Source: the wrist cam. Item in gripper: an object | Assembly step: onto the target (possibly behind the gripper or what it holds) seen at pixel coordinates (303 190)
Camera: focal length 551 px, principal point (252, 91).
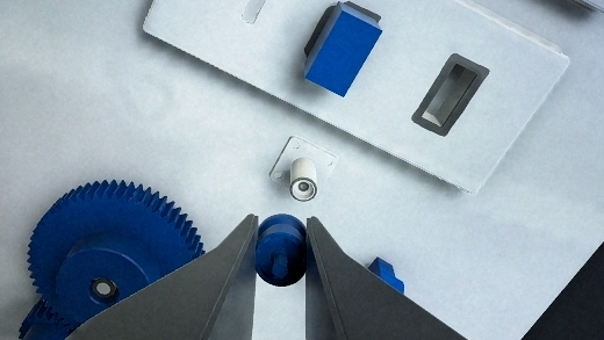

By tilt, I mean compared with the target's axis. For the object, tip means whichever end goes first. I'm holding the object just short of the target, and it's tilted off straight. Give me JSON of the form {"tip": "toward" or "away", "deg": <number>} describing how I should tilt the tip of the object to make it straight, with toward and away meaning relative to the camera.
{"tip": "toward", "deg": 14}

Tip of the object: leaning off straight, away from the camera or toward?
Away

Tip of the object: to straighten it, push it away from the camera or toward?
Toward

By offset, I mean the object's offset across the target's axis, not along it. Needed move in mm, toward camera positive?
2.6 mm

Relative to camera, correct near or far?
Near

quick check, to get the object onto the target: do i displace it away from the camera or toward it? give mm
toward the camera, 2.6 mm

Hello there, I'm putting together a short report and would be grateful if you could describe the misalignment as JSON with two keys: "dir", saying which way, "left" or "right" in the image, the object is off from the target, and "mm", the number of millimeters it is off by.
{"dir": "left", "mm": 5.7}

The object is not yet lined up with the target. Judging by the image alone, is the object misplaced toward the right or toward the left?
Toward the left

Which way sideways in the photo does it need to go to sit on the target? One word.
right
